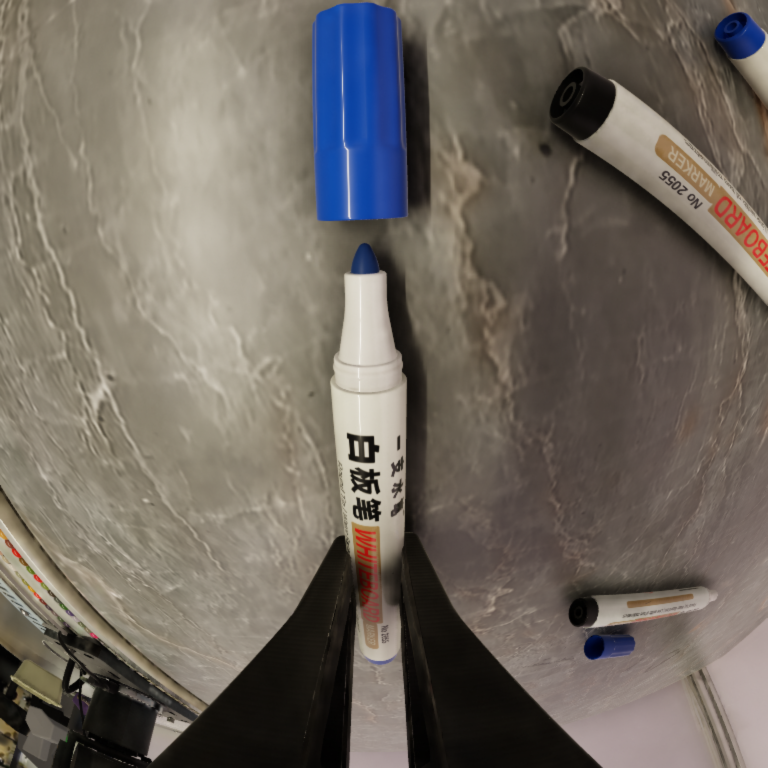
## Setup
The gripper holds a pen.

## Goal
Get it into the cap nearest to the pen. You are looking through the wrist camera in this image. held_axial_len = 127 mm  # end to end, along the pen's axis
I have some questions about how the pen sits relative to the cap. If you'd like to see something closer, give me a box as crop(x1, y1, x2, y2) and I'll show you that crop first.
crop(260, 180, 480, 400)
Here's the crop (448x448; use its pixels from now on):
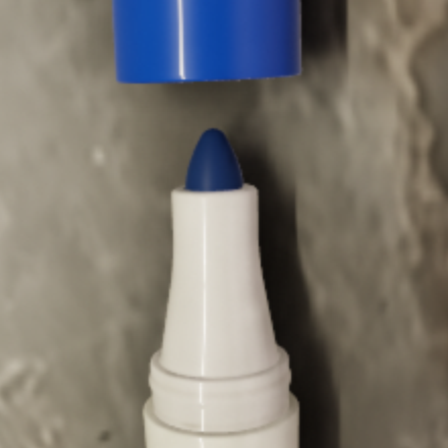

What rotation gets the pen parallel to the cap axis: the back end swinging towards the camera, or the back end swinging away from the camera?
Away

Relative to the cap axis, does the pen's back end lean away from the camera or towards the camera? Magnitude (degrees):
Towards, 4°

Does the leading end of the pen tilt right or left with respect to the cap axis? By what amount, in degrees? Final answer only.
Right, 1°

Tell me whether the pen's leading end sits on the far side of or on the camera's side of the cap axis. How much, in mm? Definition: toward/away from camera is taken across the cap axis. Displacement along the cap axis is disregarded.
Hard to tell from this view: somewhere between 6.0 mm to the camera's side and 8.0 mm to the far side. A closer look or another angle would help.

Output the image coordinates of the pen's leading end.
[212, 128]

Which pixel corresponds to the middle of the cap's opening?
[208, 76]

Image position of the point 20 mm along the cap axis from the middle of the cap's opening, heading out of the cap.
[218, 318]

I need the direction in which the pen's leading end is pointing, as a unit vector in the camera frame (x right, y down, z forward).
[-0.01, -0.91, -0.41]

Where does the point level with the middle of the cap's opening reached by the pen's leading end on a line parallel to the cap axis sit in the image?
[210, 75]

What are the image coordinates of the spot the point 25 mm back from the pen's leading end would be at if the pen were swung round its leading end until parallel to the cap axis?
[224, 408]
